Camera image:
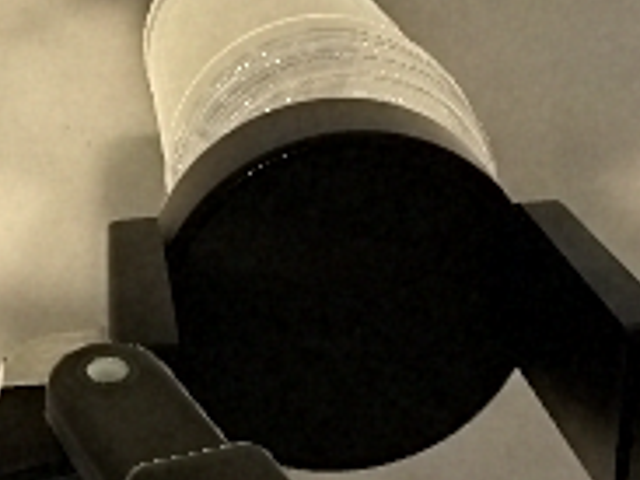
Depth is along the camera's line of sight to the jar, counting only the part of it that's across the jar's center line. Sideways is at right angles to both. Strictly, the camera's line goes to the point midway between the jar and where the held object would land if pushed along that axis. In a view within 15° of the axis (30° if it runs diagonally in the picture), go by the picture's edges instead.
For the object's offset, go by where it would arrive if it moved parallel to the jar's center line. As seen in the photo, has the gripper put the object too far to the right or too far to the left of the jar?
It has put it too far to the left.
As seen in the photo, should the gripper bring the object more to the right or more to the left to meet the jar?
It should bring it more to the right.
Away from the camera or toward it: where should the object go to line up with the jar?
Toward it
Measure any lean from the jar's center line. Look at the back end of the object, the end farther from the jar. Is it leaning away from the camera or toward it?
Away
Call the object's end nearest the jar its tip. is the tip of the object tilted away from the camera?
no
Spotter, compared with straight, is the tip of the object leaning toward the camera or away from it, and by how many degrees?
Toward the camera, 3°
